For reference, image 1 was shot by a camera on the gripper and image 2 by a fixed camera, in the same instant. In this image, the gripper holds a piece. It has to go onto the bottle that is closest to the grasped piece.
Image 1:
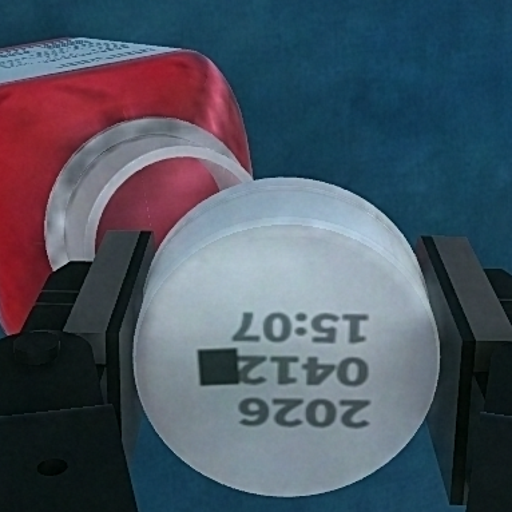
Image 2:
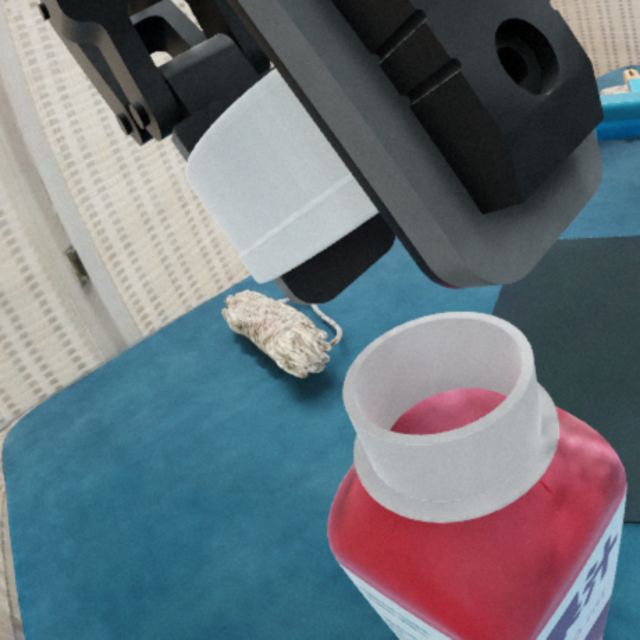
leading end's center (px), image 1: (284, 311)
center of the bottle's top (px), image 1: (180, 243)
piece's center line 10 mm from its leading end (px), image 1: (285, 343)
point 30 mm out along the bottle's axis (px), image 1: (242, 285)
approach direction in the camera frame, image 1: [-0.36, -0.13, 0.92]
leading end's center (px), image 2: (382, 189)
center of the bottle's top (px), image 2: (435, 368)
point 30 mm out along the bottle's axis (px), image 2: (390, 213)
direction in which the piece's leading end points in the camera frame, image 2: [0.58, 0.80, 0.17]
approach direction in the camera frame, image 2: [0.25, 0.87, 0.42]
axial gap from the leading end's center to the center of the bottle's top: 36 mm
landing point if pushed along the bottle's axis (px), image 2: (440, 387)
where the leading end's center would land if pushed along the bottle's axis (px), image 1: (204, 257)
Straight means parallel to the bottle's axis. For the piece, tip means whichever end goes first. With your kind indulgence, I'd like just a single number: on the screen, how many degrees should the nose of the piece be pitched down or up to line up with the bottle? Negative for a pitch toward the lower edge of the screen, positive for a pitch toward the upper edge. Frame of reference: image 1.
-9°
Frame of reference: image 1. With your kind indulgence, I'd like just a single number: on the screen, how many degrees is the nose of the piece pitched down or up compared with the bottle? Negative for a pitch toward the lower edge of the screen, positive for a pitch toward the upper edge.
+9°
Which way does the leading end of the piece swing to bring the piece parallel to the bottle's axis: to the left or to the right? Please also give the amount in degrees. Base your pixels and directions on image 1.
22° left
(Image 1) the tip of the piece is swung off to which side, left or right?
right
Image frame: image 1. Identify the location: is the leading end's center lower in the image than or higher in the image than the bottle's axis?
lower
